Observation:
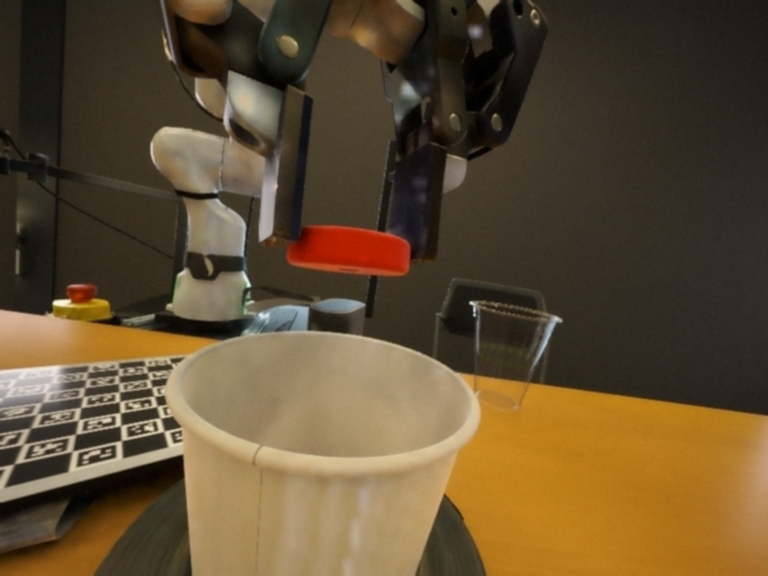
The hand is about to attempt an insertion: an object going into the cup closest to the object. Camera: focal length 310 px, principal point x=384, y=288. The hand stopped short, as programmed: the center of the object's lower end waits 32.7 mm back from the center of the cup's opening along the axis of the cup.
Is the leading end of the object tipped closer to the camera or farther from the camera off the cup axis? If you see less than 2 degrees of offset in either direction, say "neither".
closer
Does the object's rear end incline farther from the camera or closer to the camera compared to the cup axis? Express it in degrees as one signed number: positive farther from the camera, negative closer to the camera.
7
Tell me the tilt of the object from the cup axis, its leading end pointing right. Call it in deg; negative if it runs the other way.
3
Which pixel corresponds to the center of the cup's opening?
x=336, y=371
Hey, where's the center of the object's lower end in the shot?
x=348, y=270
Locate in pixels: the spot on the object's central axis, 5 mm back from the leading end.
x=349, y=254
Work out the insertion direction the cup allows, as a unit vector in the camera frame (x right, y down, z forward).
[-0.15, 0.98, 0.11]
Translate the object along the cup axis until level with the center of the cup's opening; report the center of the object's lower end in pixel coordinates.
x=334, y=370
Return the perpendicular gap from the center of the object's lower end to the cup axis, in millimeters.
0.7
